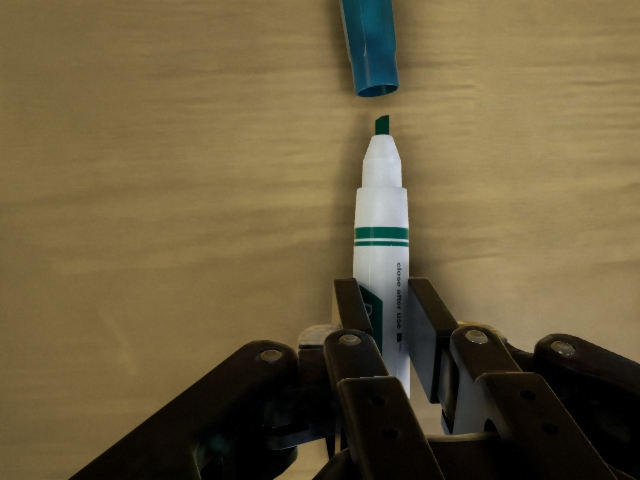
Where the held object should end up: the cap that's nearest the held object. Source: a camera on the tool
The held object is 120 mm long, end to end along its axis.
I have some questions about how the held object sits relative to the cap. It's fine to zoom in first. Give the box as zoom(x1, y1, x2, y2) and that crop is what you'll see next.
zoom(300, 60, 470, 230)
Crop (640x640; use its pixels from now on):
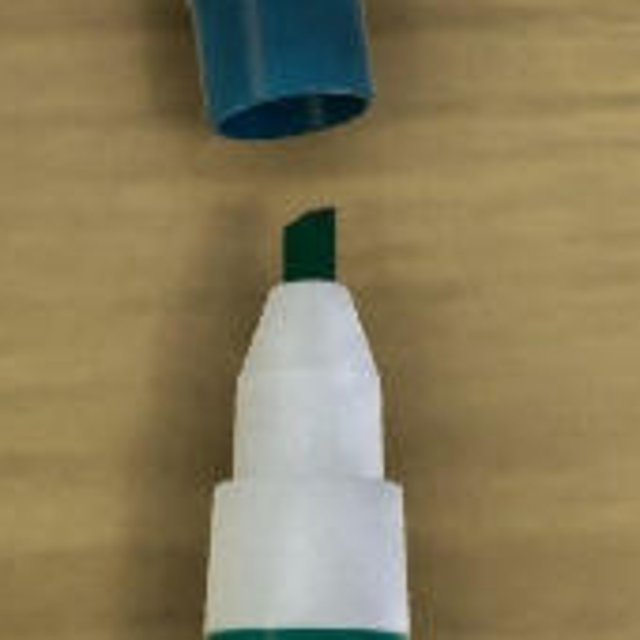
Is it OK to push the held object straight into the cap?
Not yet. Swing the held object's tail end 8° right and 4° to the far side, pivoting on its leading end. Shift the held object 2.5 mm to the far side. Then push it straight in.
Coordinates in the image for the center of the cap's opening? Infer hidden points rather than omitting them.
(291, 116)
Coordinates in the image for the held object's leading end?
(314, 204)
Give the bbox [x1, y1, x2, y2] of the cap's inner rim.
[217, 92, 366, 139]
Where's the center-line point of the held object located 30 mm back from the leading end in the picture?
(311, 554)
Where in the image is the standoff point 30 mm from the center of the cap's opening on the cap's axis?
(338, 459)
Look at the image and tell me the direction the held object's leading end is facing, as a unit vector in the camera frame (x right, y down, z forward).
[0.02, -1.00, 0.06]
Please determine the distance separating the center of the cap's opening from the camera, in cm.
18.5 cm
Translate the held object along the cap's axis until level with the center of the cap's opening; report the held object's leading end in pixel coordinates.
(301, 106)
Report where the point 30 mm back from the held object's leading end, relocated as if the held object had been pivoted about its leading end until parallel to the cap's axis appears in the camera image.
(362, 553)
